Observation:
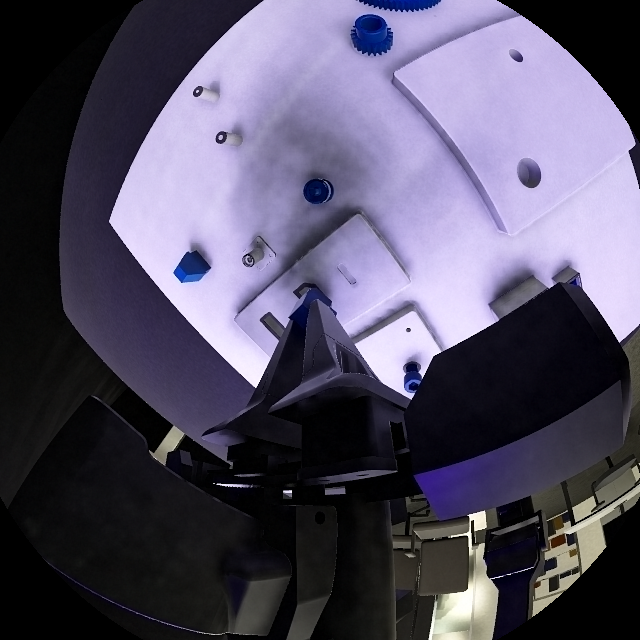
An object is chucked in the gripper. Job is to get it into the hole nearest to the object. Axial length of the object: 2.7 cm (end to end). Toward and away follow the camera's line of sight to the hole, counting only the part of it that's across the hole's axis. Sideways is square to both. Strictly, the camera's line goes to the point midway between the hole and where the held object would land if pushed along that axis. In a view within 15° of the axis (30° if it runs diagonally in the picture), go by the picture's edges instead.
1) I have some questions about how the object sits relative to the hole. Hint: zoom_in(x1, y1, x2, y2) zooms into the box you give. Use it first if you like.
zoom_in(270, 250, 370, 350)
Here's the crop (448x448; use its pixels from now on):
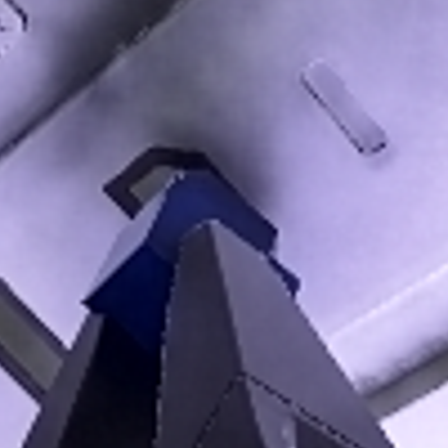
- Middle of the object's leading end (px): [224, 217]
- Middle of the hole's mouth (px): [193, 220]
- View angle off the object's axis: 31.6 deg
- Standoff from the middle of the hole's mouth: 2.9 mm
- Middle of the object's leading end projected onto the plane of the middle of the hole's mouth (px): [228, 208]

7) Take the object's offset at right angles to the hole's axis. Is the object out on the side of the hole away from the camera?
No

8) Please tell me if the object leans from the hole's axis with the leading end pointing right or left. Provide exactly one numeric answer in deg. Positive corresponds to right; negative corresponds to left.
-3.1
